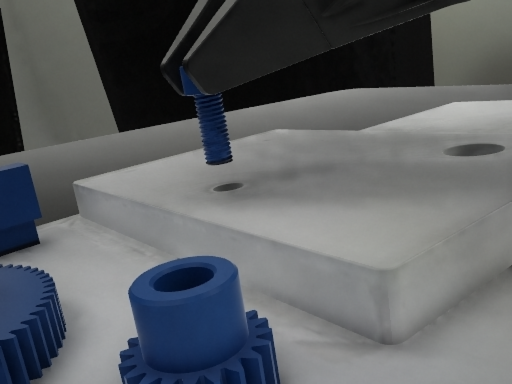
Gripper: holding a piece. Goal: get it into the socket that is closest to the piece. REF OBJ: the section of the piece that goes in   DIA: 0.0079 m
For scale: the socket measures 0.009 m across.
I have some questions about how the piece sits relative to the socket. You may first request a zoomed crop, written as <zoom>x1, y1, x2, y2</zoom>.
<zoom>150, 80, 310, 240</zoom>
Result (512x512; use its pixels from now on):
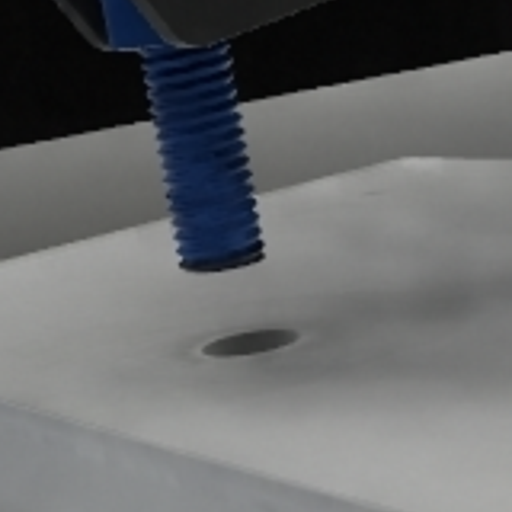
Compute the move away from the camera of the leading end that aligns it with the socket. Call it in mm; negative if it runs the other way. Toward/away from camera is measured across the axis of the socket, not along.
2.6
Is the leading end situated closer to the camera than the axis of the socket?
Yes
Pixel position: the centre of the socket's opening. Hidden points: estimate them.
(250, 341)
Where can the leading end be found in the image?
(223, 263)
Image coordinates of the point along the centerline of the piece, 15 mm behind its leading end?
(192, 96)
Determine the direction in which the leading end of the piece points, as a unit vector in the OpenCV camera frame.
[0.16, 0.96, 0.25]
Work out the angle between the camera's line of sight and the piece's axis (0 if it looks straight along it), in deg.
80°
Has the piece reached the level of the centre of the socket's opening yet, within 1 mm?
No
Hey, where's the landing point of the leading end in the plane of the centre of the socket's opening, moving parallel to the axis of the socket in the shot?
(237, 350)
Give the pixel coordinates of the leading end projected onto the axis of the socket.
(236, 256)
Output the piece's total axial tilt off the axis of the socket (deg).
1°
